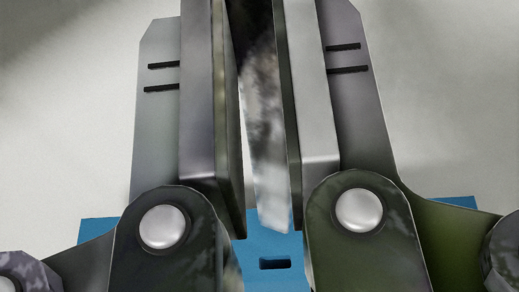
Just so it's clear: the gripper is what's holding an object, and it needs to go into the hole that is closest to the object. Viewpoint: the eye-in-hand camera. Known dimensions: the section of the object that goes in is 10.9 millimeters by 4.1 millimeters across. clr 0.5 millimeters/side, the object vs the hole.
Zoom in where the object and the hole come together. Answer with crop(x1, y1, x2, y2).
crop(180, 142, 330, 292)
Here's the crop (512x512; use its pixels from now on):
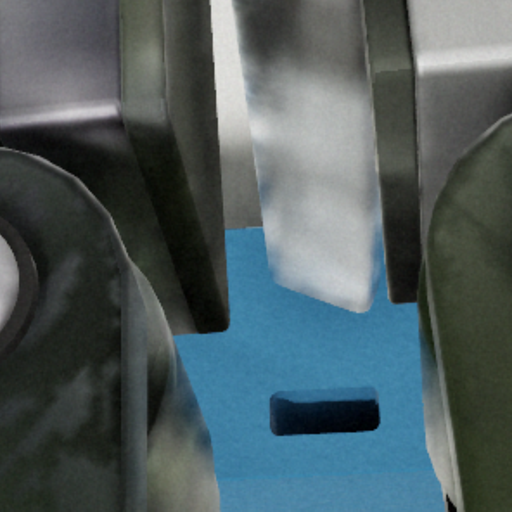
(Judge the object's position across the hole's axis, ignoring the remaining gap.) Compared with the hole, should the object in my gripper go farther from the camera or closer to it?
It should go closer to the camera.
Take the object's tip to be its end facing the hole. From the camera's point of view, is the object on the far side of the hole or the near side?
The far side
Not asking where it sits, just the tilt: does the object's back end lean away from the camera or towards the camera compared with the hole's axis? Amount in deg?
0.7° away
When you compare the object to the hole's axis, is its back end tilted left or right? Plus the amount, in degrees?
0.8° right
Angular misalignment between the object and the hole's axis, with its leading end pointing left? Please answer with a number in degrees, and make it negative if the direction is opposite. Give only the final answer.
0.8
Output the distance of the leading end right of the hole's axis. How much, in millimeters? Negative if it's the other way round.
2
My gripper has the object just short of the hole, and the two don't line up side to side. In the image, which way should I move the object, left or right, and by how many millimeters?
Left, 2 mm
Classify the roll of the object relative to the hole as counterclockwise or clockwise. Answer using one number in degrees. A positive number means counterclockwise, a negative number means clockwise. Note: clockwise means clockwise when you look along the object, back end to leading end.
-24.1
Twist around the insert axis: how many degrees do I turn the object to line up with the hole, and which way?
24.1°, counterclockwise
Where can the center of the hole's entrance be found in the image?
(324, 410)
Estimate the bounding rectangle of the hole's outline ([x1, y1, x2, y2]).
[268, 385, 380, 436]
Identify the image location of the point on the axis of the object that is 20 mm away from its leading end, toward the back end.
(314, 186)
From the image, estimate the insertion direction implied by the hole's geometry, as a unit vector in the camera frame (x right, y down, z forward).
[0.08, 0.52, 0.85]
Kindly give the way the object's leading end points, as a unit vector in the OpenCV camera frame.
[0.07, 0.54, 0.84]
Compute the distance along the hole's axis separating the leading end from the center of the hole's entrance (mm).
28
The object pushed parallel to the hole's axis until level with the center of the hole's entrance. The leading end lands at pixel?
(339, 384)
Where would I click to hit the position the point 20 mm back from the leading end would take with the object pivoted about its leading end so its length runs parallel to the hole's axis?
(311, 190)
